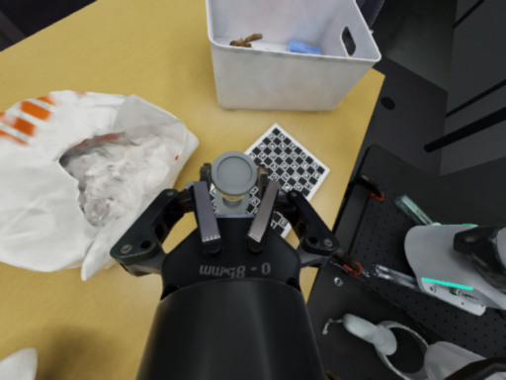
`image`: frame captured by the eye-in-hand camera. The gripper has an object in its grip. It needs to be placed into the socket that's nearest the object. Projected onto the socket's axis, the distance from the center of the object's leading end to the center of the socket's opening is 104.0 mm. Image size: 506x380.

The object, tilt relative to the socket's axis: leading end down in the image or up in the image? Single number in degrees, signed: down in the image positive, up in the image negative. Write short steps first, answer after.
Leading end at x=233, y=188
50 mm back along its center line: x=234, y=174
If it were straight, that would be at x=235, y=174
The difference has a component of 0.0 px down in the image
At about 0.87 px/mm, that's 0.0 / 0.87 = 0.0 mm
Its rear end leans asin(0.0 / 50) = 0° that way
=> 0

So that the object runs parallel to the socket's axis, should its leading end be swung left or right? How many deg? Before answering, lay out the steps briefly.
Leading end at x=233, y=188
50 mm back along its center line: x=234, y=174
If it were straight, that would be at x=235, y=174
The difference has a component of 1.0 px left
At about 0.95 px/mm, that's 1.0 / 0.95 = 1.1 mm
Its rear end leans asin(1.1 / 50) = 1° that way, so its leading end points right
=> 1° left

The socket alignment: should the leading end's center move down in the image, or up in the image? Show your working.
Leading end at x=233, y=188, socket at x=232, y=198
Gap along the axis ≈ 104.0 mm
Pushed straight in, it lands at x=230, y=204
Its miss has a component of 6.5 px down in the image
Scale that way ≈ 0.5 px/mm
Offset = 6.5 / 0.5 = 13.0 mm
=> Up
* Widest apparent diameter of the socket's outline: 20 px
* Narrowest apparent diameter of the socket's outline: 19 px
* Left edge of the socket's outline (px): x=222, y=197
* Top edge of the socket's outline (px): x=232, y=188
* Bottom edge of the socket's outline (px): x=232, y=207
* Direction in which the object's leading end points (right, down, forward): [-0.14, 0.30, 0.94]
